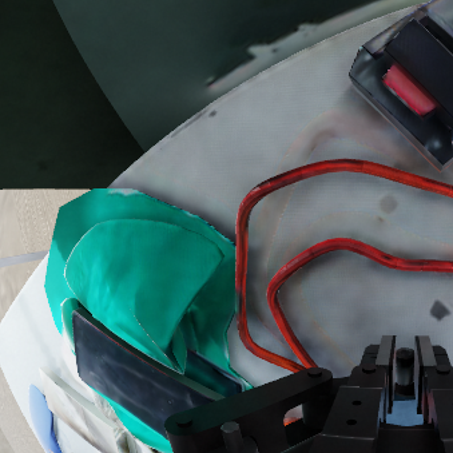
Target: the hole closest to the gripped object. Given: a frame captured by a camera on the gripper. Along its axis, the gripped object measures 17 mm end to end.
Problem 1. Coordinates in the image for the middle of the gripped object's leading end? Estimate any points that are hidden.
(404, 381)
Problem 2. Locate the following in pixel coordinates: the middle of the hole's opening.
(408, 388)
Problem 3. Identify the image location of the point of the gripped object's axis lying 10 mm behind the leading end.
(404, 365)
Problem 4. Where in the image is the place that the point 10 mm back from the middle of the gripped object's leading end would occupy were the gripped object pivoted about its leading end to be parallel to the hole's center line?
(405, 363)
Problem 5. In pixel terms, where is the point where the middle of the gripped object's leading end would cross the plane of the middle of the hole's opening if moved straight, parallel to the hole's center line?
(404, 385)
